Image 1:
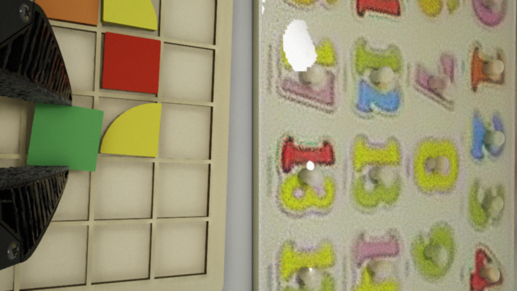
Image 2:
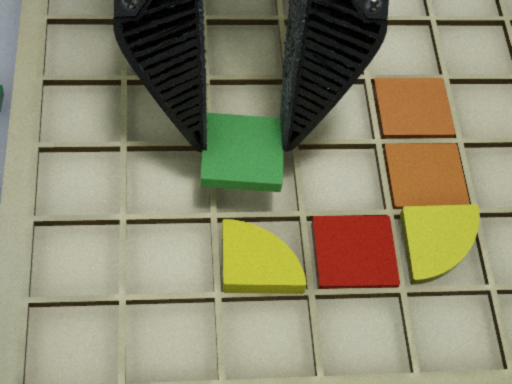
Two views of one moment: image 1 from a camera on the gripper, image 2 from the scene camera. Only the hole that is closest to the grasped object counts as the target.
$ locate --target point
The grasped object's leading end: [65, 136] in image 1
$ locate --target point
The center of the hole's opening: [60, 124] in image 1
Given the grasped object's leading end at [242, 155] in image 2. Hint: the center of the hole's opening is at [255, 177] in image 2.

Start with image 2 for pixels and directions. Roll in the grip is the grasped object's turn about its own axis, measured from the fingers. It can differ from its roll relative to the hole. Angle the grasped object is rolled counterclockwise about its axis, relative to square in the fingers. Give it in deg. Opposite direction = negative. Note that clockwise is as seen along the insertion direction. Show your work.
Across its leading end, its midline runs from [202, 153] to [281, 158]
Square in the fingers, that would run from [202, 156] to [281, 155]
So it's rolled about 5° clockwise
So: -5
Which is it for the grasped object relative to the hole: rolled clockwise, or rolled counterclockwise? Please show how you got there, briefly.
Across its leading end, its midline runs from [202, 153] to [281, 158]
Matched to the hole, that would run from [202, 156] to [281, 155]
So it's rolled about 6° clockwise
So: Clockwise
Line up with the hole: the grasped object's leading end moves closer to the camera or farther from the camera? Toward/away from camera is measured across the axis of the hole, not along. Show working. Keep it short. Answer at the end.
Leading end at [242, 155], hole at [255, 177]
Gap along the axis ≈ 14.9 mm
Pushed straight in, it lands at [239, 180]
Its miss has a component of 5.4 px closer to the camera
Scale that way ≈ 2.41 px/mm
Offset = 5.4 / 2.41 = 2.2 mm
So: Farther
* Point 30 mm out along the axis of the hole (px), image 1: [65, 121]
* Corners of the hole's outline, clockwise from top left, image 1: [27, 90], [94, 95], [91, 156], [24, 154]
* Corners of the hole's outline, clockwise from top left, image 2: [212, 144], [292, 144], [299, 211], [216, 212]
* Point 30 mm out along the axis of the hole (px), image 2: [263, 125]
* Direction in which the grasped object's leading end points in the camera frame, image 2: [-0.08, 0.53, 0.84]
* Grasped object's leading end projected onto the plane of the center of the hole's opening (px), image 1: [63, 137]
